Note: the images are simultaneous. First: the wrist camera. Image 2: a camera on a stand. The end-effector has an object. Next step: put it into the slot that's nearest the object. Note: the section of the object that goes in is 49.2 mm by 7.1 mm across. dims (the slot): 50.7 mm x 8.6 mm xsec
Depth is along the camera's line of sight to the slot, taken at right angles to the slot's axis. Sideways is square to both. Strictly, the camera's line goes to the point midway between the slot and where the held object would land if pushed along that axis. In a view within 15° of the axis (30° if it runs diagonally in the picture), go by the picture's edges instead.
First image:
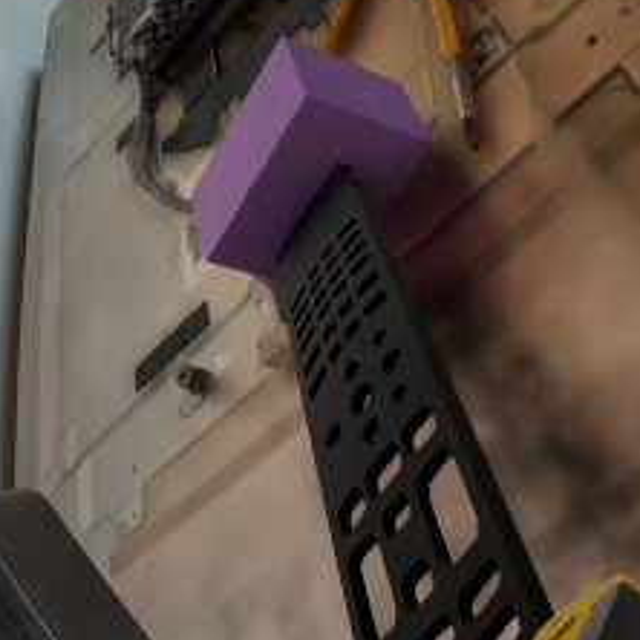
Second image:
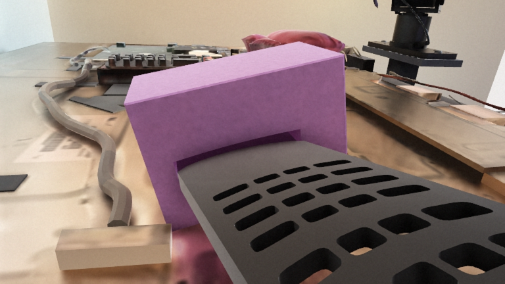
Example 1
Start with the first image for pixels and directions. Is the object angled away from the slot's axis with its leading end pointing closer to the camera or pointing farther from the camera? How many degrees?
farther, 14°
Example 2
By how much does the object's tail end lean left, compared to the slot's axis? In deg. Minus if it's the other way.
1
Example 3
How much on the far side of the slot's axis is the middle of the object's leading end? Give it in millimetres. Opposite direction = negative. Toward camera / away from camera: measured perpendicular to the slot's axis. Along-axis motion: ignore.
1.5
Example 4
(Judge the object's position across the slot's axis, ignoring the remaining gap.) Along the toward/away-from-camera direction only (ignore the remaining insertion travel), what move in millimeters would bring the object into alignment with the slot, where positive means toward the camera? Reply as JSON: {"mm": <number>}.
{"mm": 1.5}
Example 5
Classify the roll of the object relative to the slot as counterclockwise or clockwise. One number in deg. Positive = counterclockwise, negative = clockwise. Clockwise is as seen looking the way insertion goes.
-5
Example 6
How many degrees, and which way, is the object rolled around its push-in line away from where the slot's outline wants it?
5° clockwise.
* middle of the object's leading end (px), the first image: [314, 221]
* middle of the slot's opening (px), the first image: [312, 214]
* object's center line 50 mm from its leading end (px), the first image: [335, 286]
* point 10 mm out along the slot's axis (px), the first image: [318, 231]
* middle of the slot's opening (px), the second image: [240, 152]
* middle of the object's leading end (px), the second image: [239, 158]
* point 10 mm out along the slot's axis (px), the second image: [246, 164]
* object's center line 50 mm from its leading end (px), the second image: [310, 203]
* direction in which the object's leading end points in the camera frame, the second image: [-0.38, -0.17, 0.91]
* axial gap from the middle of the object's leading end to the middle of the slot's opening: 2.3 mm
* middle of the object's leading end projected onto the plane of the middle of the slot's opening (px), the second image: [237, 155]
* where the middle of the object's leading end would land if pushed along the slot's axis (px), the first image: [313, 217]
